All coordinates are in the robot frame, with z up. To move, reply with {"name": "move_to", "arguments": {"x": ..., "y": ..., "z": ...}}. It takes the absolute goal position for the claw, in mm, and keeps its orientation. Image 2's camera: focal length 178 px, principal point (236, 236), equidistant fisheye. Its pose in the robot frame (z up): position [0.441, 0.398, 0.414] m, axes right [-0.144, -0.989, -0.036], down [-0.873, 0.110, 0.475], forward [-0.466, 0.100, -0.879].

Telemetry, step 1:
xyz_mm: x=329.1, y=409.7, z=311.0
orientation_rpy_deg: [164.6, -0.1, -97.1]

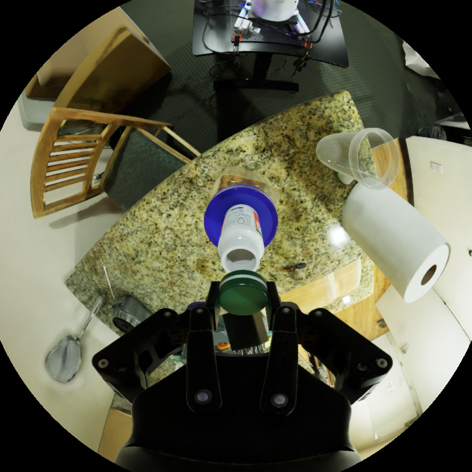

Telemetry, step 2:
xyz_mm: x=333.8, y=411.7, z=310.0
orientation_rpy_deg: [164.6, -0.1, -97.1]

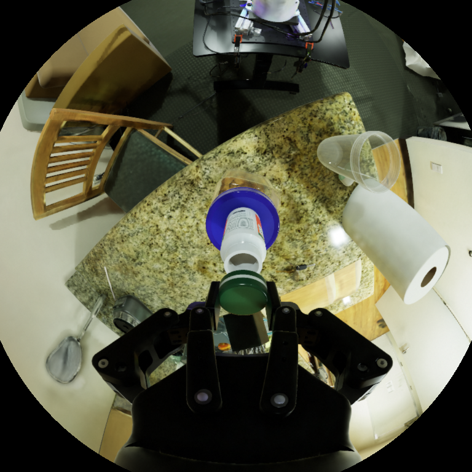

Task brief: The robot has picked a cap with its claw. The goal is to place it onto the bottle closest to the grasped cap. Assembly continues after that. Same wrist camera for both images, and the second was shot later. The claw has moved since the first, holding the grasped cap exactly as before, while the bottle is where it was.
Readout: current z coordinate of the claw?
310.0
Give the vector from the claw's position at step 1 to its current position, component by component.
x=4.7, y=2.0, z=-1.0
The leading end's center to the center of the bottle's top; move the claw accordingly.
{"name": "move_to", "arguments": {"x": 328.6, "y": 412.5, "z": 275.4}}
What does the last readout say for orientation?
[164.6, -0.1, -97.1]
